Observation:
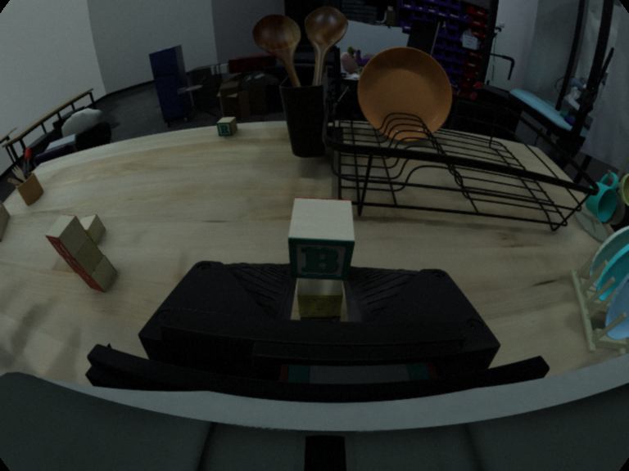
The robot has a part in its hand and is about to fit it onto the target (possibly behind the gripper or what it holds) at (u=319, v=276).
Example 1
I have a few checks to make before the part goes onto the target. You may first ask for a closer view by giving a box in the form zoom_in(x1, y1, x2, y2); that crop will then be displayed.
zoom_in(250, 210, 400, 360)
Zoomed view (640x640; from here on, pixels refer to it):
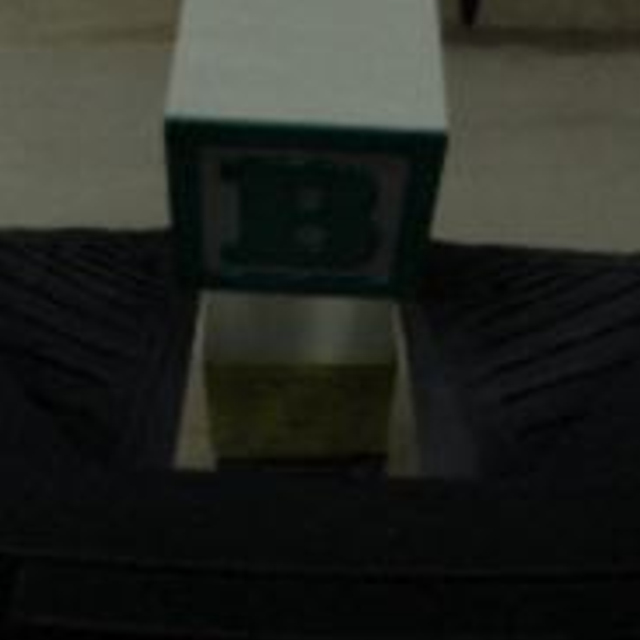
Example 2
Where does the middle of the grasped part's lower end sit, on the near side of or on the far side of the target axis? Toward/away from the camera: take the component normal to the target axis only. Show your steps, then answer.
Lower end at [299, 201], target at [299, 281]
Gap along the axis ≈ 31.0 mm
Pushed straight on, it lands at [296, 333]
Its miss has a component of 51.2 px to the near side
Scale that way ≈ 5.4 px/mm
Offset = 51.2 / 5.4 = 9.5 mm
Final answer: near side
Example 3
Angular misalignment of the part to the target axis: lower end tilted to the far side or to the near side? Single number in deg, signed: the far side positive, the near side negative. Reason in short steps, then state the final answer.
Lower end at [299, 201]
20 mm back along its center line: [306, 89]
If it were straight, that would be at [302, 90]
The difference has a component of 1.3 px to the far side
At about 6.07 px/mm, that's 1.3 / 6.07 = 0.2 mm
Its top leans asin(0.2 / 20) = 1° that way, so its lower end points to the near side
Final answer: -1
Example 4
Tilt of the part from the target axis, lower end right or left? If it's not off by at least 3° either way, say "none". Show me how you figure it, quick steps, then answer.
Lower end at [299, 201]
20 mm back along its center line: [306, 89]
If it were straight, that would be at [302, 90]
The difference has a component of 4.5 px right
At about 8.65 px/mm, that's 4.5 / 8.65 = 0.5 mm
Its top leans asin(0.5 / 20) = 1° that way, so its lower end points left
Final answer: none
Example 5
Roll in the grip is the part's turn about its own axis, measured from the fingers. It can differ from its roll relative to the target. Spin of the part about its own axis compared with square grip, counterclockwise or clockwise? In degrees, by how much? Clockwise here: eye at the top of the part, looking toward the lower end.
1° clockwise
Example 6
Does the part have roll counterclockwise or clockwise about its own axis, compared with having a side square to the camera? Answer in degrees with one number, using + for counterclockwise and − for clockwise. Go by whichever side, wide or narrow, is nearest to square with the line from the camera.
1
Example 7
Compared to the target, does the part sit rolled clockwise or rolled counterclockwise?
clockwise
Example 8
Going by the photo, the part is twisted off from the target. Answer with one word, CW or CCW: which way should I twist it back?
CCW
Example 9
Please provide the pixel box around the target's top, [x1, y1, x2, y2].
[200, 205, 400, 365]
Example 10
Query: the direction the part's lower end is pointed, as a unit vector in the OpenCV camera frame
[-0.02, 0.71, 0.71]
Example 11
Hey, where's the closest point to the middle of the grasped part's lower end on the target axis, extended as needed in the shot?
[302, 147]
